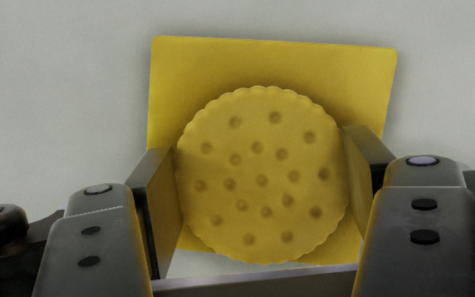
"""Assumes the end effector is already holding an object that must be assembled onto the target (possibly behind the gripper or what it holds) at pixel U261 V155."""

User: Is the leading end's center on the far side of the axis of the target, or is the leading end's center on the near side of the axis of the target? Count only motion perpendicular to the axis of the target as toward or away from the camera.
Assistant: Far side
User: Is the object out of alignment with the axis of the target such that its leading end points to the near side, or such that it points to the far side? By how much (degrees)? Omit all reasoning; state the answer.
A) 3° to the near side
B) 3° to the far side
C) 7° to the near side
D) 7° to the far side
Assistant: B
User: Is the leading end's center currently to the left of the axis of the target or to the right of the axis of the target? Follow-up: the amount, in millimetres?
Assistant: 0.2 mm left
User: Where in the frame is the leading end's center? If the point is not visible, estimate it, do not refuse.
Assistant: (261, 175)
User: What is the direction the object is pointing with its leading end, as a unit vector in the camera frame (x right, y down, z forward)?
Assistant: [0.08, -0.21, 0.97]
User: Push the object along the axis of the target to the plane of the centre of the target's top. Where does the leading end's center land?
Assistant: (260, 165)
